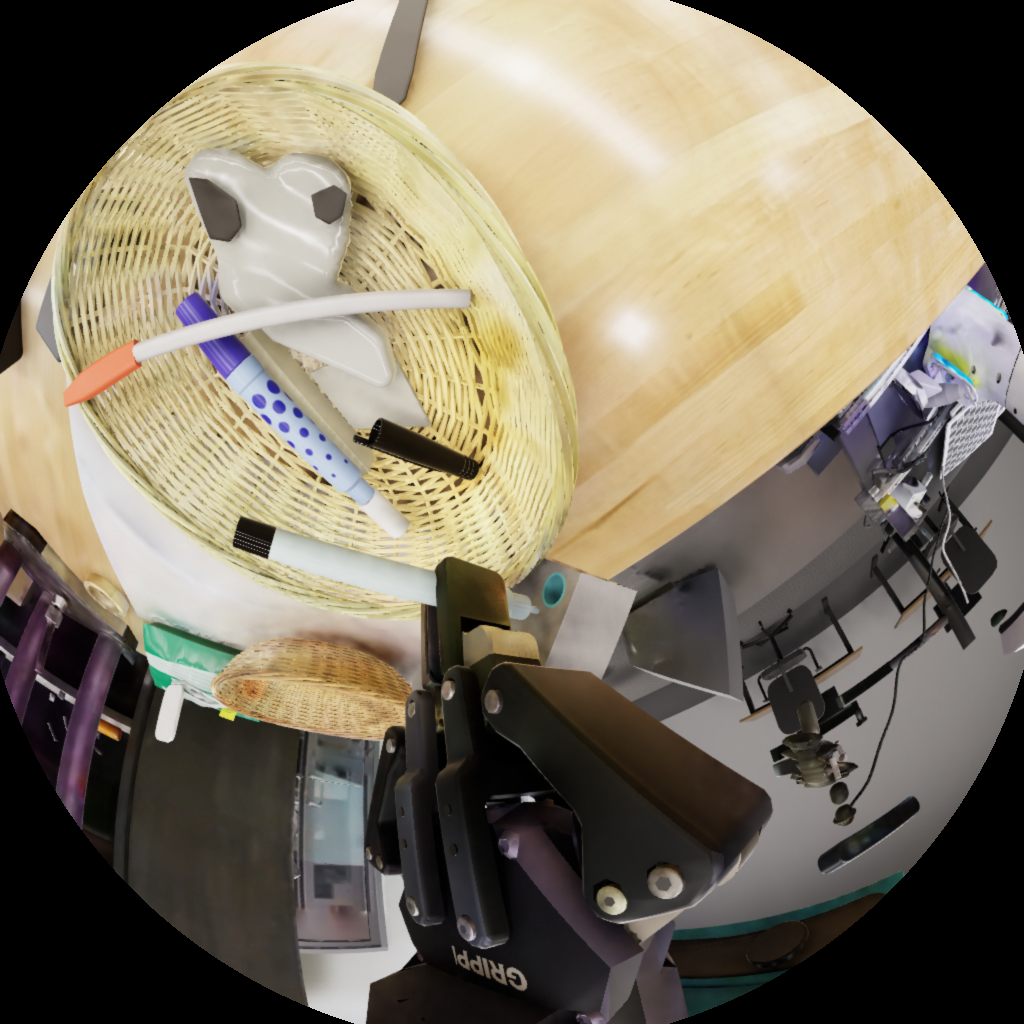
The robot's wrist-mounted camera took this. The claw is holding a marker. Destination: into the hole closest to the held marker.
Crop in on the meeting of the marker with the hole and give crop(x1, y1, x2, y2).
crop(470, 560, 600, 690)
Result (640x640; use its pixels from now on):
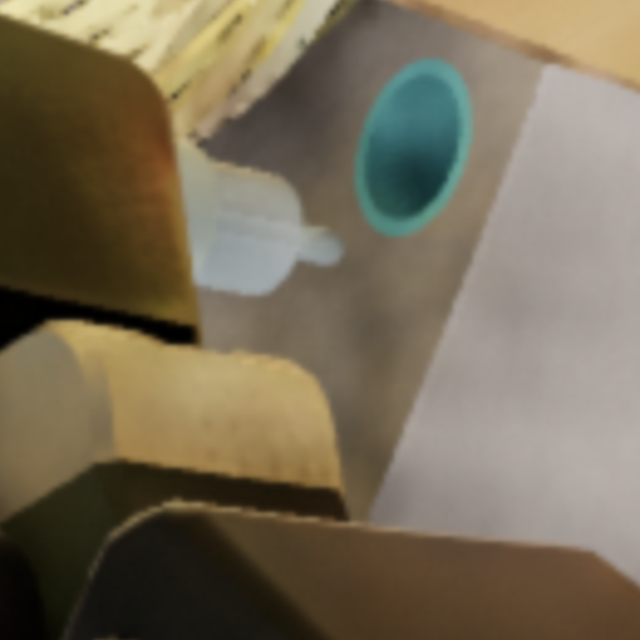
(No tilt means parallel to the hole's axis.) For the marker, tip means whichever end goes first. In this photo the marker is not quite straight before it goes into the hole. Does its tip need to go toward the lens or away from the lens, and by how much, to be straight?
Toward the lens, 7°
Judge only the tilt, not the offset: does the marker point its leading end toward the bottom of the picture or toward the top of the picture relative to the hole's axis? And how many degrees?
2° up
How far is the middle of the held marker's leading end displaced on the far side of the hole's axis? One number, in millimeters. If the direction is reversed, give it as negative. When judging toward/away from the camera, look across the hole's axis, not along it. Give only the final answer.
-0.5
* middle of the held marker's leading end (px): [339, 249]
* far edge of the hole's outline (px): [369, 137]
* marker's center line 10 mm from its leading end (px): [242, 231]
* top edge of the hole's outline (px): [431, 74]
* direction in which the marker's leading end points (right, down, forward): [0.78, 0.31, 0.55]
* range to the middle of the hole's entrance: 14.7 cm
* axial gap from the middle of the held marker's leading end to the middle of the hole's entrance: 4.4 mm
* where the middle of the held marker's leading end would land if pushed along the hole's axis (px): [383, 260]
